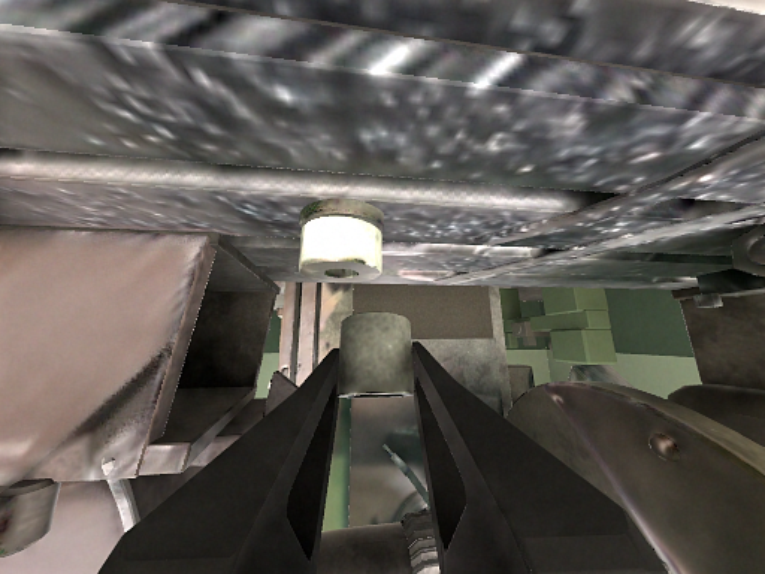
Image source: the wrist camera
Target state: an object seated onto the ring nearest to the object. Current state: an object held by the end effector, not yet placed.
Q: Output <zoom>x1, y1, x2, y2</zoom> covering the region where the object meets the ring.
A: <zoom>270, 170, 510, 410</zoom>
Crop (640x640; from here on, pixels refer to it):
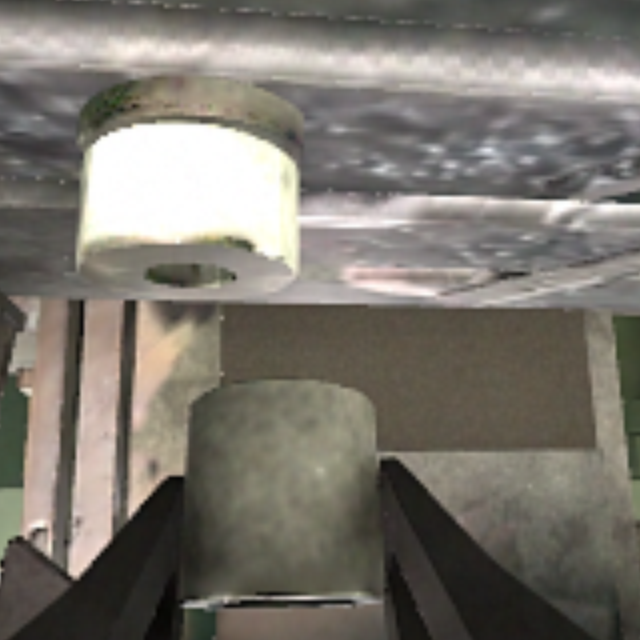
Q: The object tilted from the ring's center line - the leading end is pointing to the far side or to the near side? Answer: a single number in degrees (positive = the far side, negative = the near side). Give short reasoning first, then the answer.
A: If it were straight, the object would be seen about 86° from end-on
It's seen about 71° from end-on
Its rear end leans 86 - 71 = 15° to the near side, so its leading end points to the far side
Final answer: 15
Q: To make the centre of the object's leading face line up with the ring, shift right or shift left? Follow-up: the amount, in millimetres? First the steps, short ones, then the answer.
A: Leading end at (281, 410), ring at (189, 276)
Gap along the axis ≈ 24.3 mm
Pushed straight on, it lands at (281, 283)
Its miss has a component of 91.4 px right
Scale that way ≈ 5.3 px/mm
Offset = 91.4 / 5.3 = 17.2 mm
Final answer: 17.2 mm left
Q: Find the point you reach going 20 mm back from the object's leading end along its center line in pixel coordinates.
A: (282, 521)
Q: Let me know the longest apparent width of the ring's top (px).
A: 224
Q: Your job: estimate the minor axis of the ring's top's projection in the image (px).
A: 58
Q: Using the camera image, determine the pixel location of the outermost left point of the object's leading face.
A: (188, 409)
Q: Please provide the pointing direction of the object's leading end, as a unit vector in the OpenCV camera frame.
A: [-0.02, -0.89, 0.46]
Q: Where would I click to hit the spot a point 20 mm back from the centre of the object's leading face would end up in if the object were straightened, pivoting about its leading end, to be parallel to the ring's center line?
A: (281, 522)
